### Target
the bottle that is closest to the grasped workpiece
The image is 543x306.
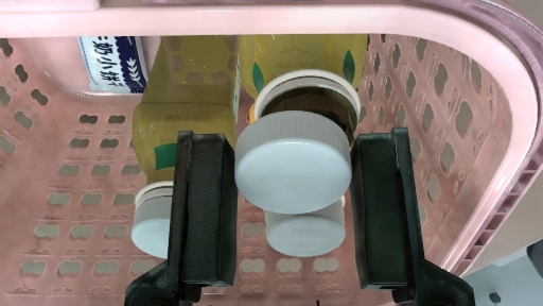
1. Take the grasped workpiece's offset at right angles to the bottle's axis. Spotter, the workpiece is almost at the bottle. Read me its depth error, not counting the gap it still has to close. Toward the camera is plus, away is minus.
+7.1 mm
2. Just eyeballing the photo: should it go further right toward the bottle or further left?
It should go further right.
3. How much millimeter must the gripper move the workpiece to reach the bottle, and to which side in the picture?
6.4 mm to the right
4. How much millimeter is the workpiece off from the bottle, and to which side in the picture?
6.4 mm to the left
